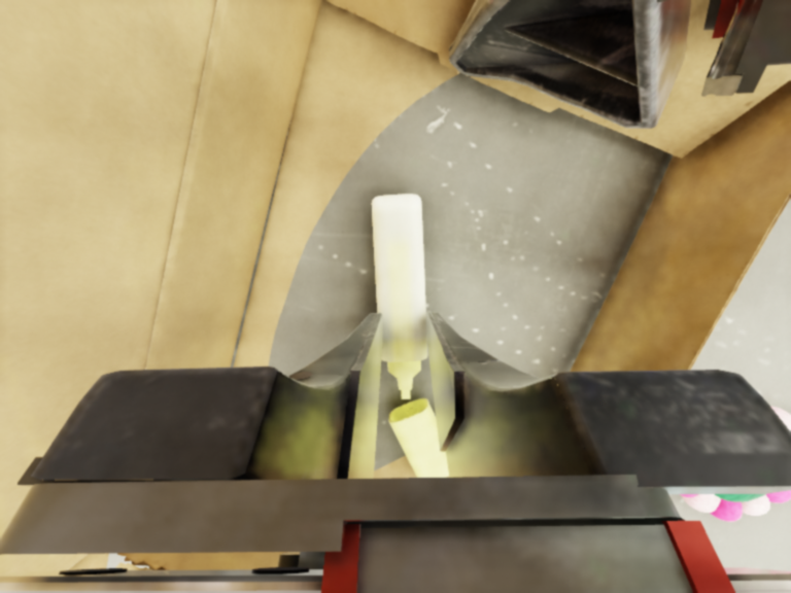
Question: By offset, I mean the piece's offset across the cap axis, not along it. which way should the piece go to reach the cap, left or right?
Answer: left
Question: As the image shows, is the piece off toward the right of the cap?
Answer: Yes
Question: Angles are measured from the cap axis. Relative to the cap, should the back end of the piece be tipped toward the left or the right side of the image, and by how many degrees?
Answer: Toward the left side, 21 degrees
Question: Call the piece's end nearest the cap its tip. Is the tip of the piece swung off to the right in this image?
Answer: No.
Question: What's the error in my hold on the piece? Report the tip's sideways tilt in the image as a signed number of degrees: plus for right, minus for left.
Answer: -21°
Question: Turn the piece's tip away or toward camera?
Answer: toward
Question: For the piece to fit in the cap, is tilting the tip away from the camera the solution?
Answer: No
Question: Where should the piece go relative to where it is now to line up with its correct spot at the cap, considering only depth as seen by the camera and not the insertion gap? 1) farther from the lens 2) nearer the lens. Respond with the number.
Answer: 1
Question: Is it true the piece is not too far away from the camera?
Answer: Yes
